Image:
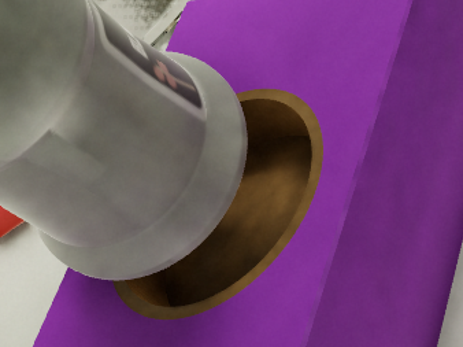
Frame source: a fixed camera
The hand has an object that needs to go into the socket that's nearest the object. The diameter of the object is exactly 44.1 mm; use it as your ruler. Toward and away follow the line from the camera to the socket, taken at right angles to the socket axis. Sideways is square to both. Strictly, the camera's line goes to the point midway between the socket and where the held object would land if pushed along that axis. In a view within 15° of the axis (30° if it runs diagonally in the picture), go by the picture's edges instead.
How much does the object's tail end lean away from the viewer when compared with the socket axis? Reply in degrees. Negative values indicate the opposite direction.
-17

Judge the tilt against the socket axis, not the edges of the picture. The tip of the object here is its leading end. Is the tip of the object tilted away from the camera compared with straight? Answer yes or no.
yes

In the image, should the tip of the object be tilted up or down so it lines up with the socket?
down

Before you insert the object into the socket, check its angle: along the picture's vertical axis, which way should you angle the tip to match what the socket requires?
Down

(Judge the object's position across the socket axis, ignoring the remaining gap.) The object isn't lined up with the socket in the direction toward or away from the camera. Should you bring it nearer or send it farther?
Nearer

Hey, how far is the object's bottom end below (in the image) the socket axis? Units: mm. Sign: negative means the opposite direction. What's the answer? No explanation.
3.3

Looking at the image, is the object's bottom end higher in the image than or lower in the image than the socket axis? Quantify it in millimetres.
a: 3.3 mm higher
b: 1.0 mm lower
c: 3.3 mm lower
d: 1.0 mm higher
c

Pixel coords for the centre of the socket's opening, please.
(212,197)

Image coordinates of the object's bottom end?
(142,165)

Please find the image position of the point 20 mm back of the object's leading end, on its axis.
(76,123)

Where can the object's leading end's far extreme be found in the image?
(71,112)

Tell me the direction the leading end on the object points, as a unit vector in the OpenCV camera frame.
[0.30, 0.38, 0.88]

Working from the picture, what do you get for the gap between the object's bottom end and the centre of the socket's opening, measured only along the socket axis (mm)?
11.7

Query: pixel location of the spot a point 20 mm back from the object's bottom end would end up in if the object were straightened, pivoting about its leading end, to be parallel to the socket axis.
(63,104)

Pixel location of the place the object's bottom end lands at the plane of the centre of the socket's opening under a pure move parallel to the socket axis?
(183,197)

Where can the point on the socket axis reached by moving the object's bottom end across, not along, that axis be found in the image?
(171,164)
